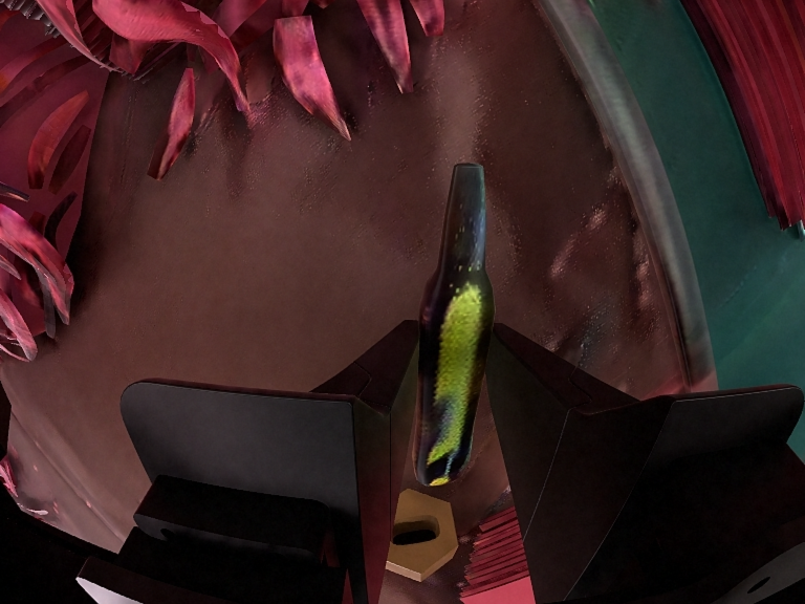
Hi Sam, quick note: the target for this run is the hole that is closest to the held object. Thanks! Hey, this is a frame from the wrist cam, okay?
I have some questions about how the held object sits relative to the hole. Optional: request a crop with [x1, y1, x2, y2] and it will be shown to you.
[320, 290, 570, 540]
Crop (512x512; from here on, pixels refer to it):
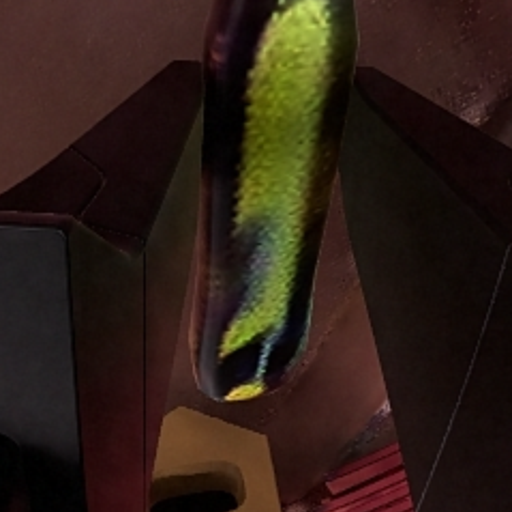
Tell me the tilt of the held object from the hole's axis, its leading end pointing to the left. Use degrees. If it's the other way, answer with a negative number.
3
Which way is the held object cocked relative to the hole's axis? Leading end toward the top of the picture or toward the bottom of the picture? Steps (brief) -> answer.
Leading end at (241, 389)
50 mm back along its center line: (266, 192)
If it were straight, that would be at (254, 263)
The difference has a component of 76.1 px toward the top of the picture
At about 6.48 px/mm, that's 76.1 / 6.48 = 11.7 mm
Its tail end leans asin(11.7 / 50) = 14° that way, so its leading end points toward the bottom of the picture
Final answer: Down
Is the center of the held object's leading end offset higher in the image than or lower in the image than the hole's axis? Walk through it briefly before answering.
Leading end at (241, 389), hole at (192, 491)
Gap along the axis ≈ 23.2 mm
Pushed straight in, it lands at (237, 425)
Its miss has a component of 64.8 px toward the top of the picture
Scale that way ≈ 4.66 px/mm
Offset = 64.8 / 4.66 = 13.9 mm
Final answer: Higher
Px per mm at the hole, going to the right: 5.1
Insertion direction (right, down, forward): [0.04, 0.69, 0.72]
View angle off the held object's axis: 33°
